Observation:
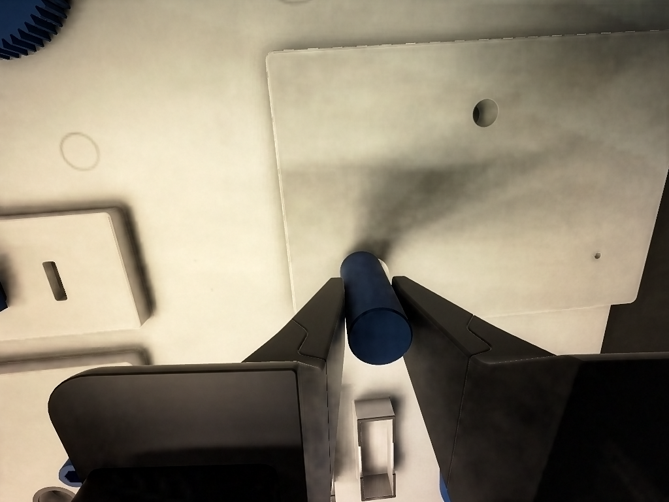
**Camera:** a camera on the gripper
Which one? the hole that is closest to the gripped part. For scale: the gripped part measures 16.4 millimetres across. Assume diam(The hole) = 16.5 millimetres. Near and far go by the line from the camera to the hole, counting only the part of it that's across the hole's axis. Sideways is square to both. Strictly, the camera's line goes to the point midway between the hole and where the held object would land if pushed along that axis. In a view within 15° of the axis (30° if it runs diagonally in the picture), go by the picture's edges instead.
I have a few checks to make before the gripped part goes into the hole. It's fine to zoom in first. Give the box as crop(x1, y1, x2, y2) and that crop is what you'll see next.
crop(290, 210, 490, 410)
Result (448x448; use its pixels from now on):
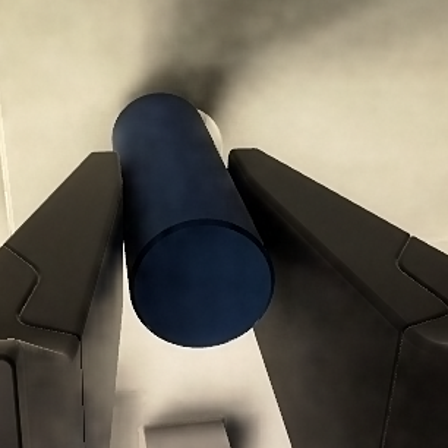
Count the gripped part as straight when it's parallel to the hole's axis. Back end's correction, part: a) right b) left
a
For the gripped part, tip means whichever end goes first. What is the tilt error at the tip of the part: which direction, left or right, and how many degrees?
Right, 2°
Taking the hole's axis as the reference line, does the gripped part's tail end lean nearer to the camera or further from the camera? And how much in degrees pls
3 degrees nearer
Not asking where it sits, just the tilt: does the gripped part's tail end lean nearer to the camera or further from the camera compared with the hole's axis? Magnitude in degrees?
3 degrees nearer
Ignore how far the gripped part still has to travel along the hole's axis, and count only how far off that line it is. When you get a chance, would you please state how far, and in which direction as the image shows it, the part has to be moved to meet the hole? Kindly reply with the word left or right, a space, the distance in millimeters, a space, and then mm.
right 1.9 mm
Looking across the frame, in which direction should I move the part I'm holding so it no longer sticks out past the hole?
To the right.
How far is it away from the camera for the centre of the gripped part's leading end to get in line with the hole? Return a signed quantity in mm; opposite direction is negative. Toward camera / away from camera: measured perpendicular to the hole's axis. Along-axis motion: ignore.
4.7
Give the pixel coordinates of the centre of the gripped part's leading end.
(158, 137)
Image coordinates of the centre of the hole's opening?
(175, 149)
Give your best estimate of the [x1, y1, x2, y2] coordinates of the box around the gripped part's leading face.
[111, 92, 205, 180]
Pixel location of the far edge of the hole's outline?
(191, 188)
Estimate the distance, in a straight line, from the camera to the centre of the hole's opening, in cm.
13.6 cm
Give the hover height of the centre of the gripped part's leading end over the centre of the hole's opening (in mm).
2.7
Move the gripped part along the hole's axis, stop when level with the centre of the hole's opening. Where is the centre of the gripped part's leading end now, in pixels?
(156, 131)
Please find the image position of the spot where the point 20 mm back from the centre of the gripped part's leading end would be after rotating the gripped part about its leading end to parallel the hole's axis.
(178, 186)
